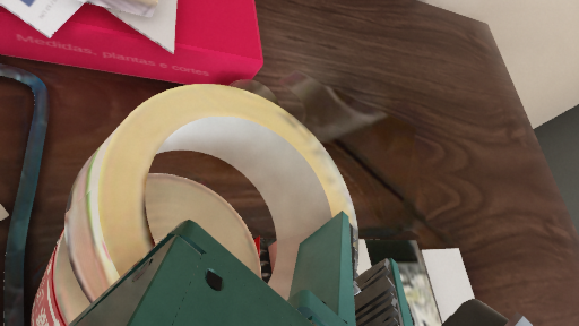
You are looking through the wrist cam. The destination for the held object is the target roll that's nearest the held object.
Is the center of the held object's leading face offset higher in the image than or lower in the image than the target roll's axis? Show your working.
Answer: Leading end at (201, 231), target roll at (169, 266)
Gap along the axis ≈ 16.3 mm
Pushed straight on, it lands at (189, 242)
Its miss has a component of 26.9 px toward the top of the picture
Scale that way ≈ 2.13 px/mm
Offset = 26.9 / 2.13 = 12.6 mm
=> higher

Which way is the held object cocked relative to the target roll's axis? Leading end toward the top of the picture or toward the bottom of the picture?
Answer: up

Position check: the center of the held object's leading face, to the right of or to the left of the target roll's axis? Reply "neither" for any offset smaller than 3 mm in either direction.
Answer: right

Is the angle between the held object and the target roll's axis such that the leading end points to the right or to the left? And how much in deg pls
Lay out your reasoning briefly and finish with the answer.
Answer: Leading end at (201, 231)
30 mm back along its center line: (237, 212)
If it were straight, that would be at (227, 206)
The difference has a component of 11.0 px to the right
At about 2.4 px/mm, that's 11.0 / 2.4 = 4.6 mm
Its back end leans asin(4.6 / 30) = 9° that way, so its leading end points to the left
=> left, 9°
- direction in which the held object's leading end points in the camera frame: [-0.61, 0.35, 0.71]
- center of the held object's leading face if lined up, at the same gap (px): (181, 256)
